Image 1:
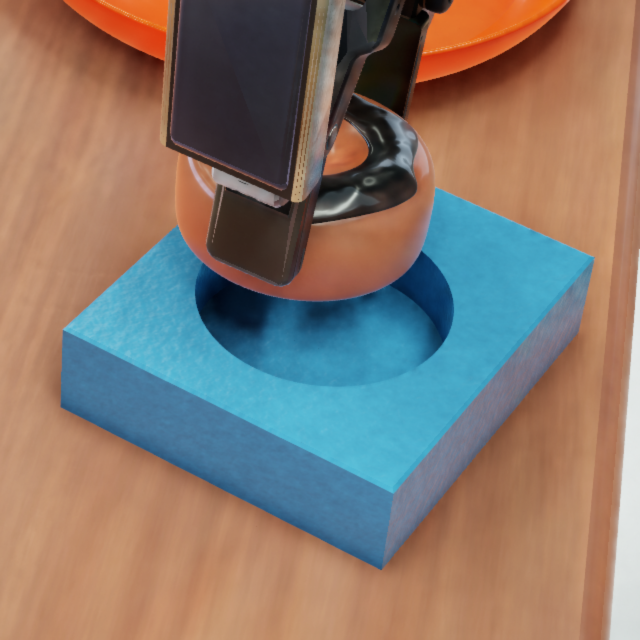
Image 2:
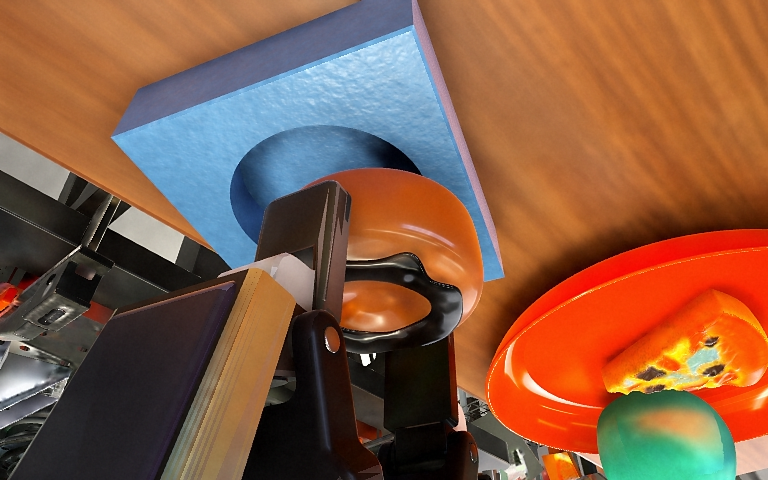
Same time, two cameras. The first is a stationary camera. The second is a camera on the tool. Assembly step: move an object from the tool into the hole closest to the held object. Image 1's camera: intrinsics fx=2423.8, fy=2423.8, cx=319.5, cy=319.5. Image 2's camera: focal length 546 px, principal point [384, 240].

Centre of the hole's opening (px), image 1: [324, 297]
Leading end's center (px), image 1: [299, 228]
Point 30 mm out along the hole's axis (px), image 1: [337, 198]
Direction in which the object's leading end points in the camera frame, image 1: [-0.12, 0.78, 0.62]
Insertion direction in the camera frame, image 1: [-0.09, 0.74, 0.66]
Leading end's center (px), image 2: [373, 237]
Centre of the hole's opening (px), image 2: [330, 208]
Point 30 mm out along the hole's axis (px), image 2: [323, 284]
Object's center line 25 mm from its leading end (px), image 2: [374, 308]
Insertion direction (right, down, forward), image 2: [0.00, -0.73, 0.68]
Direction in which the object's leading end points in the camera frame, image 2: [-0.02, -0.77, 0.64]
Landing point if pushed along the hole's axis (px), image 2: [374, 211]
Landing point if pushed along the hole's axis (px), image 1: [295, 263]

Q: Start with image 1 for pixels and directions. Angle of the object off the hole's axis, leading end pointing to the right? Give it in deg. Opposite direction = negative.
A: -1

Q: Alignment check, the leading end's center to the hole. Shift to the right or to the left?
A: Right

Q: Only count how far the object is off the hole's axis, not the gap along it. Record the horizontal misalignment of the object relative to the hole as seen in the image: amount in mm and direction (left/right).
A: 7.9 mm left

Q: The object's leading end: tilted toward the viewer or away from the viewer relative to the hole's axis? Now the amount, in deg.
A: Toward, 3°

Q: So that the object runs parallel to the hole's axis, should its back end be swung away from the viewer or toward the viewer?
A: Toward

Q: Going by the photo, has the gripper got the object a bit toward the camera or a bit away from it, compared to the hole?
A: A bit away from the camera, 10.9 mm.
